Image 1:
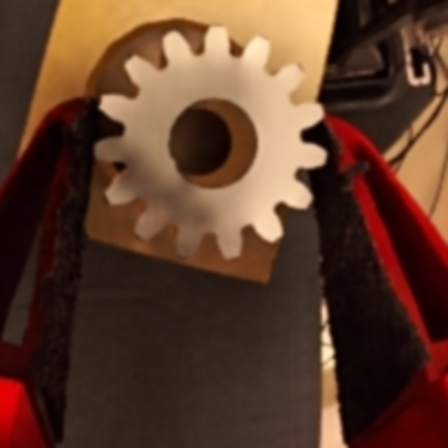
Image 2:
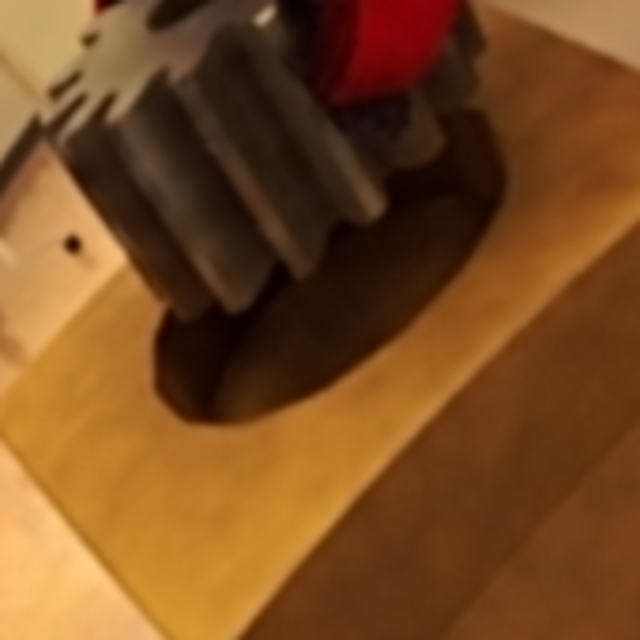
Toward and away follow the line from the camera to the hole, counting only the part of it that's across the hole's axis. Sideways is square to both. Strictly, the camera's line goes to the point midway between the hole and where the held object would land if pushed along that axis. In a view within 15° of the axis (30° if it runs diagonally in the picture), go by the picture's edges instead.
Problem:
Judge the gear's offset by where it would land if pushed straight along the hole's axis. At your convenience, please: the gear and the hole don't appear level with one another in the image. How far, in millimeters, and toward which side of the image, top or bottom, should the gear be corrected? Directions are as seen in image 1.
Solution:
Toward the top, 7.0 mm
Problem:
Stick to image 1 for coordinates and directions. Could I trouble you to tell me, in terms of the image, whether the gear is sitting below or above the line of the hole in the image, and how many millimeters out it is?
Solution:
Below, 7.0 mm
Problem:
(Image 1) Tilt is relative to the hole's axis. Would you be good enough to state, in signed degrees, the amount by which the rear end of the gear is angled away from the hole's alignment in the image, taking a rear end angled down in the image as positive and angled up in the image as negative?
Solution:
-3°
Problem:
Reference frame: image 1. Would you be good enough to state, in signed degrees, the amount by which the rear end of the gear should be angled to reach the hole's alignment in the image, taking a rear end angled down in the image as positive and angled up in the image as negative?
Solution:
+3°
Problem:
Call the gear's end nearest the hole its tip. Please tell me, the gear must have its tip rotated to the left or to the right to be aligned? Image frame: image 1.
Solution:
To the right.
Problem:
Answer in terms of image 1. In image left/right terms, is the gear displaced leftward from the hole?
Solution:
No
